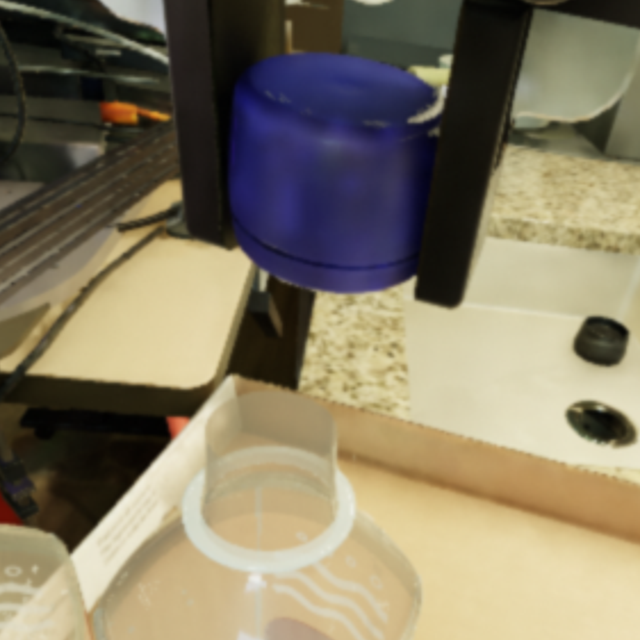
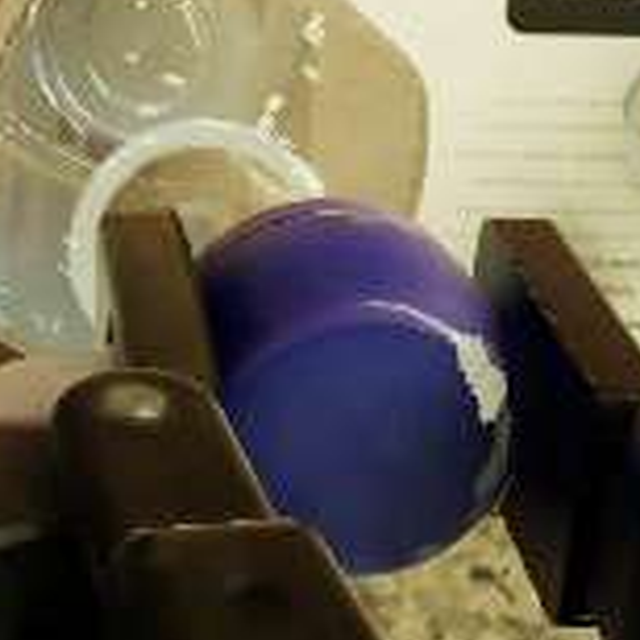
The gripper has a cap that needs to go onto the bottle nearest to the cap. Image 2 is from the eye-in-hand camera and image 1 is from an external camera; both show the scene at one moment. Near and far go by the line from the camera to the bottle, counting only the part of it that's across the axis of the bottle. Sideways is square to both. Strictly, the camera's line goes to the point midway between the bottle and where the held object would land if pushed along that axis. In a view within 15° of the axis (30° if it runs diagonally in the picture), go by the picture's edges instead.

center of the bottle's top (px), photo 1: (272, 428)
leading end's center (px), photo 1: (334, 239)
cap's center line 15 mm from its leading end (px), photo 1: (343, 139)
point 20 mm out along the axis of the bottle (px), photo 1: (274, 329)
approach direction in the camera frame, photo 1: [-0.14, 0.79, 0.60]
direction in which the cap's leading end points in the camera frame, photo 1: [-0.15, 0.68, 0.71]
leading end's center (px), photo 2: (315, 335)
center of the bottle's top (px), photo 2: (213, 295)
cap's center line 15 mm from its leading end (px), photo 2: (345, 413)
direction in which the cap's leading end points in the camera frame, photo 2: [-0.03, -0.42, 0.91]
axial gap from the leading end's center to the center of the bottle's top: 34.0 mm
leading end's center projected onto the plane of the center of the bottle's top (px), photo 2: (273, 239)
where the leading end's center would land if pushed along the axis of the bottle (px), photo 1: (319, 416)
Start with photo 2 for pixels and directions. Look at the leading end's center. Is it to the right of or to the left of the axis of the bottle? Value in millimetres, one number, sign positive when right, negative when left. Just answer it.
8.5
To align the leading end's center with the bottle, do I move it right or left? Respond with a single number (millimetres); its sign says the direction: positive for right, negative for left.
-8.5
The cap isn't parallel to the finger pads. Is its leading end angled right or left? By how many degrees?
left, 2 deg
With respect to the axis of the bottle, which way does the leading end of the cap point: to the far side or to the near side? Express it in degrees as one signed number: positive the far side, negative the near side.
-9
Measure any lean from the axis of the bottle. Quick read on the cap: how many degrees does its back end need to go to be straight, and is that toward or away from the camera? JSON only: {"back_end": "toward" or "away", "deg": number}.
{"back_end": "toward", "deg": 9}
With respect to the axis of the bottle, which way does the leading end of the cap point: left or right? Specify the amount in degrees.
0 deg
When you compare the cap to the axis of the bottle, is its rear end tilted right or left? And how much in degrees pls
0 deg
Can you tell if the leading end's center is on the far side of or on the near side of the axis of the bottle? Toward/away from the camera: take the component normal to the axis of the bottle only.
near side
